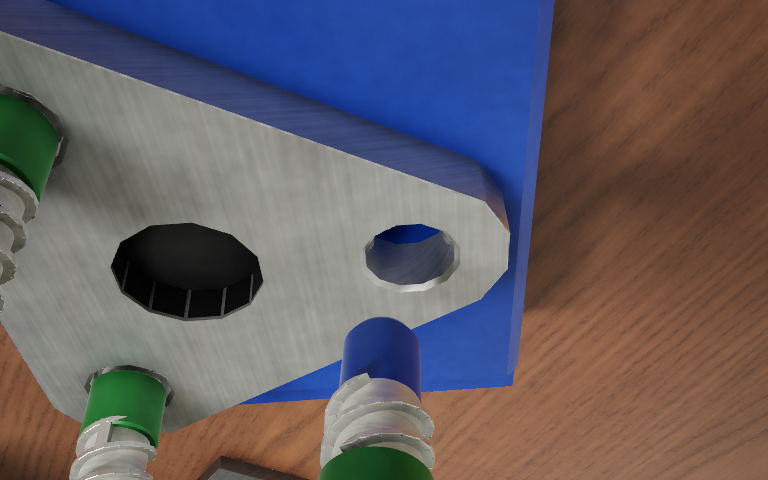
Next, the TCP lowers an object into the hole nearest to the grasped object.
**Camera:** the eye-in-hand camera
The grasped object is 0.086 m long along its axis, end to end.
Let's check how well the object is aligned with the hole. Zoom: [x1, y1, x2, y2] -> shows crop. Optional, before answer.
[140, 70, 550, 480]
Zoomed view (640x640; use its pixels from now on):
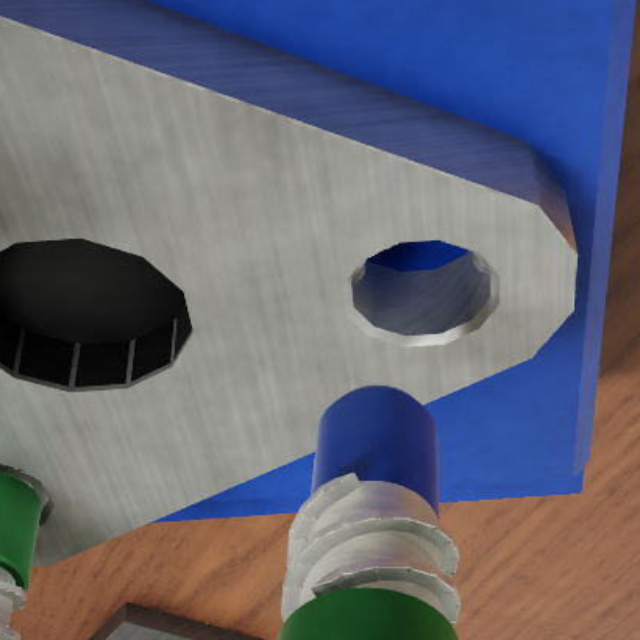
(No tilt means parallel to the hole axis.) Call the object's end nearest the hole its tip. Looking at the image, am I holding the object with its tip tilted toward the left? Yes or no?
No
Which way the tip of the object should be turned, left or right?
It should be turned to the left.
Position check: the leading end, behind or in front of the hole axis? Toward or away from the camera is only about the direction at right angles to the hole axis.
In front
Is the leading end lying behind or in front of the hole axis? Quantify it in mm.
In front, 4.5 mm
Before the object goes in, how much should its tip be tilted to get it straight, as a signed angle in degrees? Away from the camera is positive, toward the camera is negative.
-13.9°
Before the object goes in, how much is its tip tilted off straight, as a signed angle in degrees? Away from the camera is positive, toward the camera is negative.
+13.9°
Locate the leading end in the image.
x=377, y=421
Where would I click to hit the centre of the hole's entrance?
x=422, y=295
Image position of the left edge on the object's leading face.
x=324, y=423
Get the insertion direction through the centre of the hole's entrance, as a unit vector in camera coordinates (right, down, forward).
[-0.04, -0.72, 0.69]
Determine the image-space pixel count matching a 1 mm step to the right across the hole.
6.7
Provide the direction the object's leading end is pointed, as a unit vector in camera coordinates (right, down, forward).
[0.02, -0.54, 0.84]
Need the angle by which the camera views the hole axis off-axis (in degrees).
47.8 degrees
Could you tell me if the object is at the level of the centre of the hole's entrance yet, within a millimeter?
No
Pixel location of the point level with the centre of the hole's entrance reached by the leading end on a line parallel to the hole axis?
x=370, y=278
